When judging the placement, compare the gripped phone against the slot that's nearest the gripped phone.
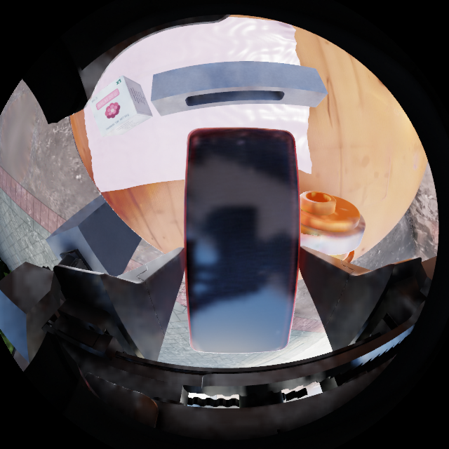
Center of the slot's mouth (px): (236, 96)
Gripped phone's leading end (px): (241, 129)
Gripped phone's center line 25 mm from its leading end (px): (242, 159)
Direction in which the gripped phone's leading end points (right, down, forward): [0.00, -1.00, 0.00]
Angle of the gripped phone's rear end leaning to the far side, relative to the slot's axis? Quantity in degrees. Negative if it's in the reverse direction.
-4
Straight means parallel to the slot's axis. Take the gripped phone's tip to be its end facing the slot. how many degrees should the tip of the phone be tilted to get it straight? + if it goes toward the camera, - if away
+4°
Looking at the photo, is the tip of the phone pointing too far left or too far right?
It's pointing too far right.
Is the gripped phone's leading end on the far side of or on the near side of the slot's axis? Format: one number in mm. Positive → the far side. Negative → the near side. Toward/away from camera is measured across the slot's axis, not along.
2
